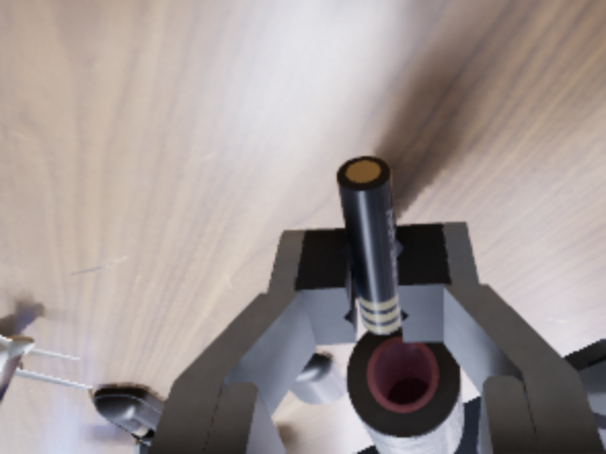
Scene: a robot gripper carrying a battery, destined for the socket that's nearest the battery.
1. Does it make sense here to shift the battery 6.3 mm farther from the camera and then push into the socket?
Not yet. That move goes the wrong way. Tilt the battery's back end 6° left and 10° closer to the camera, pivoting on its leading end. Shift the battery 6.3 mm closer to the camera. Then slide it straight in.
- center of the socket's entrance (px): (402, 372)
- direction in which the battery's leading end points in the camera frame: [0.11, 0.83, 0.55]
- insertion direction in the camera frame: [0.16, 0.70, 0.69]
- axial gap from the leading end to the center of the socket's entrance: 18.6 mm
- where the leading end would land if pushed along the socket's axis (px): (392, 349)
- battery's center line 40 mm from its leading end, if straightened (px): (353, 221)
